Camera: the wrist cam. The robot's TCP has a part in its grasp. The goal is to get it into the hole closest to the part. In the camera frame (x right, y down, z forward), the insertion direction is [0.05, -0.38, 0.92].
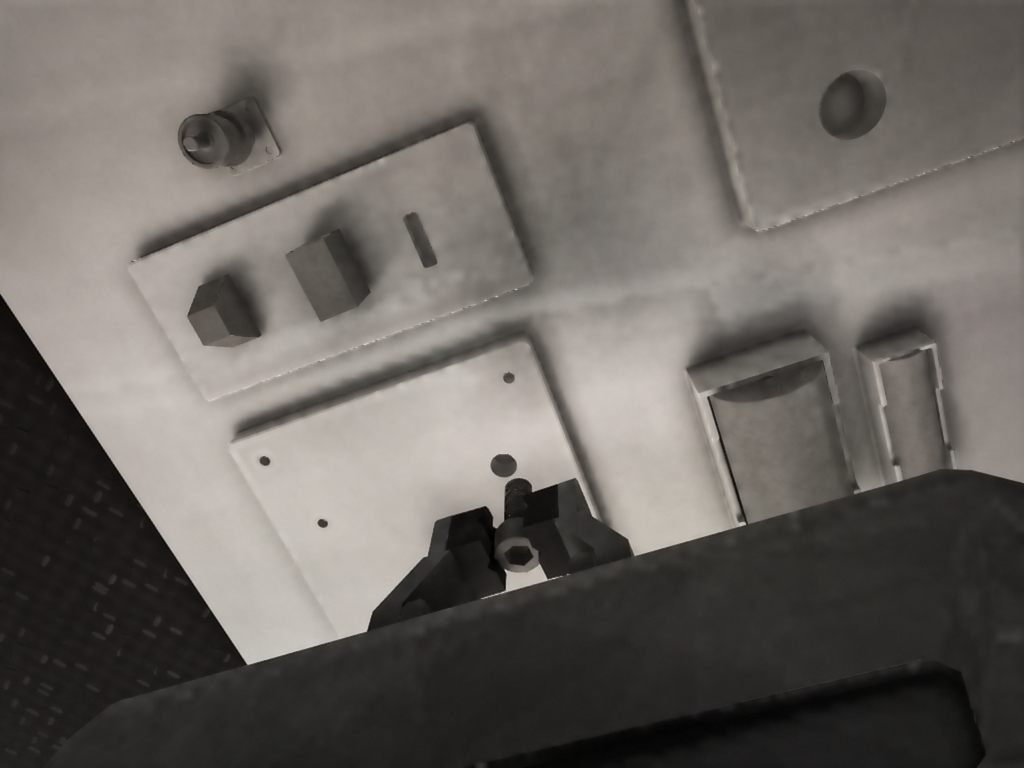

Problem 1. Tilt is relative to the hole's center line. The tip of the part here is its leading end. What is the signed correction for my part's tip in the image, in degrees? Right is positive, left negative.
3°
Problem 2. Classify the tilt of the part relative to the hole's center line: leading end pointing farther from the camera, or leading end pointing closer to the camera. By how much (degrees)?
Closer, 7°
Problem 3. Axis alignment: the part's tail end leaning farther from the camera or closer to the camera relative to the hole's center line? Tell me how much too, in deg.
Farther, 7°
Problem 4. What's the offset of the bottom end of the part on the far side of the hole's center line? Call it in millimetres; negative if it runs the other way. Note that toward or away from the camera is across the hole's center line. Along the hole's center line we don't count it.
-8.4
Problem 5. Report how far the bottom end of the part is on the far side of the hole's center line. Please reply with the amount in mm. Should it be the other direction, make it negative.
-8.4
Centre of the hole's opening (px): [503, 465]
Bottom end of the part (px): [518, 488]
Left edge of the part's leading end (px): [504, 487]
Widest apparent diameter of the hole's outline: 26 px
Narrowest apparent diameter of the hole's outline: 23 px
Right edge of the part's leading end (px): [532, 489]
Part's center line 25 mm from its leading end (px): [518, 546]
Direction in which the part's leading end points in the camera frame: [0.00, -0.49, 0.87]
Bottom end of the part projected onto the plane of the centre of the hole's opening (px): [521, 445]
